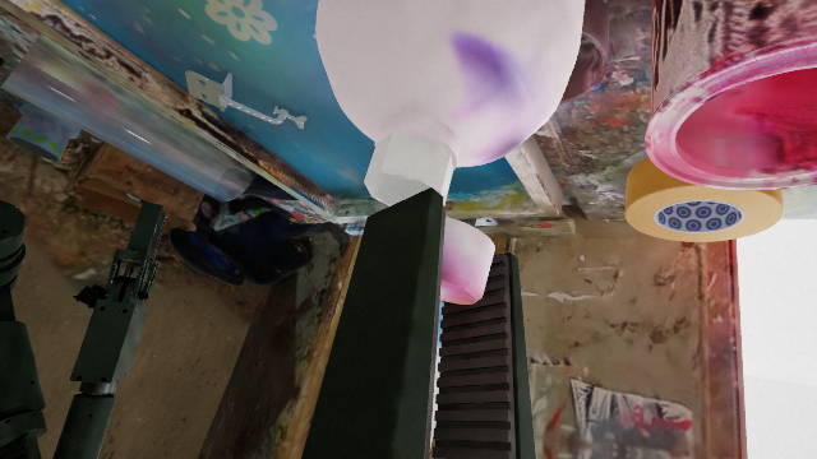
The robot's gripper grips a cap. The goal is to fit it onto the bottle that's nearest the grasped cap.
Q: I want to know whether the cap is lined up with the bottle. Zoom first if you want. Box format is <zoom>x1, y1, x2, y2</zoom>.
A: <zoom>340, 120, 590, 370</zoom>
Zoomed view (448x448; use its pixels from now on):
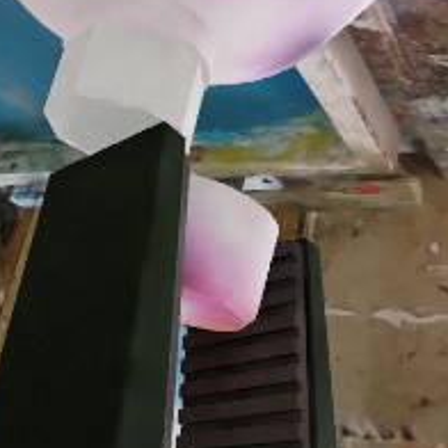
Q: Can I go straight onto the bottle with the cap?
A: No. Swing the cap's back end 5 degrees to the right, pivoting on its leading end. Move the cap 15 mm to the left and 11 mm nearer to the camera. Then guide it straight on.
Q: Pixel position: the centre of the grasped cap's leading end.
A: [197, 210]
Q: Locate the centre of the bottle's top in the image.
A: [115, 135]
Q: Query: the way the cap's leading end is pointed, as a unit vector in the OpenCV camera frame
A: [0.32, -0.88, 0.34]
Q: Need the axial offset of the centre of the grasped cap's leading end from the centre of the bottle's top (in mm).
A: 4 mm
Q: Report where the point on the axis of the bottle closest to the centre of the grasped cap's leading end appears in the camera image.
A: [108, 160]
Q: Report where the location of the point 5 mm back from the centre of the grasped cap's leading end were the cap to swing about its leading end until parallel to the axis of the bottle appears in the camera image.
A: [190, 239]
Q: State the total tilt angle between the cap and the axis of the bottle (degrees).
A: 5 degrees
